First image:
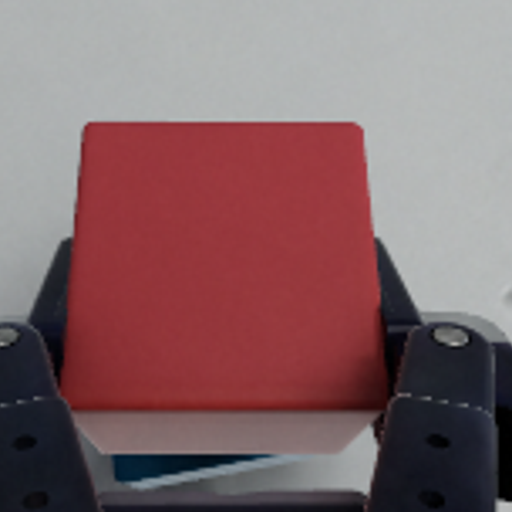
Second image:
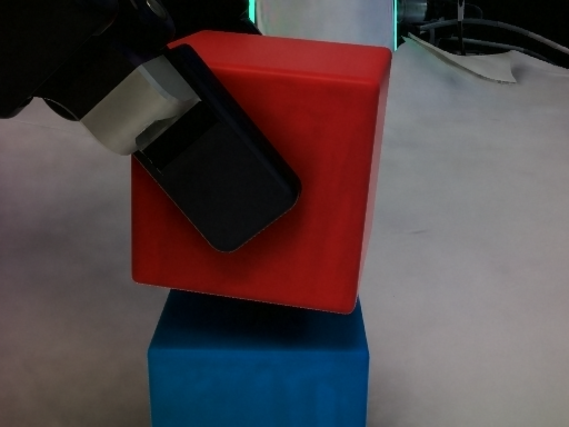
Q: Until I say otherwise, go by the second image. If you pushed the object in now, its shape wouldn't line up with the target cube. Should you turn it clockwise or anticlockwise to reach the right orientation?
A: Turn it anticlockwise.
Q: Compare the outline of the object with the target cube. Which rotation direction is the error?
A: Clockwise
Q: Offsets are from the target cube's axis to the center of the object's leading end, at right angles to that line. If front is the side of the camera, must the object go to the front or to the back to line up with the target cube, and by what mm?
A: To the back, 3.1 mm.
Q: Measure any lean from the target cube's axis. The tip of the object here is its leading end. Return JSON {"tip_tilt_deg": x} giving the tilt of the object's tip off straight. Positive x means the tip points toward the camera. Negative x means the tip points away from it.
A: {"tip_tilt_deg": -2}
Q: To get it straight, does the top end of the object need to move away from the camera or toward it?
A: Away
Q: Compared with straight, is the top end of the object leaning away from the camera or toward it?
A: Toward
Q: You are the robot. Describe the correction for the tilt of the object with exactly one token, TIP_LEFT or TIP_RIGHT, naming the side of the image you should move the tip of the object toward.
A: TIP_RIGHT
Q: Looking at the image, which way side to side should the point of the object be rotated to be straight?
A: Right
